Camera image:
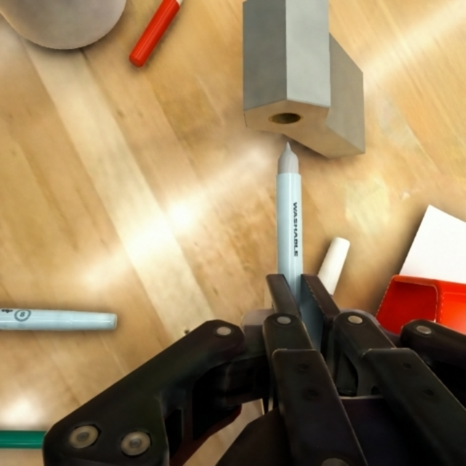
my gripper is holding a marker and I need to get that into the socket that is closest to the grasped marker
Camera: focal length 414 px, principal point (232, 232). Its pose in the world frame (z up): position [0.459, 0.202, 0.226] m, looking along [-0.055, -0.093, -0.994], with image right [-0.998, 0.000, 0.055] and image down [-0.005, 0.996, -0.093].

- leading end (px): (287, 142)
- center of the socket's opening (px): (285, 118)
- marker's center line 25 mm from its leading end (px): (288, 200)
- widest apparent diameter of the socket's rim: 30 px
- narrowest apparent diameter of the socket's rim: 11 px
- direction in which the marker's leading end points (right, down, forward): [0.00, -0.99, 0.13]
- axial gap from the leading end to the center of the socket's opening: 9 mm
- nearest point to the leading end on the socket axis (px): (286, 139)
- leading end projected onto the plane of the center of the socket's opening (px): (287, 122)
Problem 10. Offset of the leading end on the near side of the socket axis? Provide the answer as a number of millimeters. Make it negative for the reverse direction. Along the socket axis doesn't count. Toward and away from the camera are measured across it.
-4
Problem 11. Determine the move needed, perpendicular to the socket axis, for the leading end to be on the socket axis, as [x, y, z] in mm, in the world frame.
[1.3, 0.0, 3.9]
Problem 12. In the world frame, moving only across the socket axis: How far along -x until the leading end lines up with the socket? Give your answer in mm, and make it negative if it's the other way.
-1
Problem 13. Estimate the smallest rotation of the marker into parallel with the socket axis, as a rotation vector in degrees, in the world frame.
[-2, 0, 0]
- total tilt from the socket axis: 2 degrees
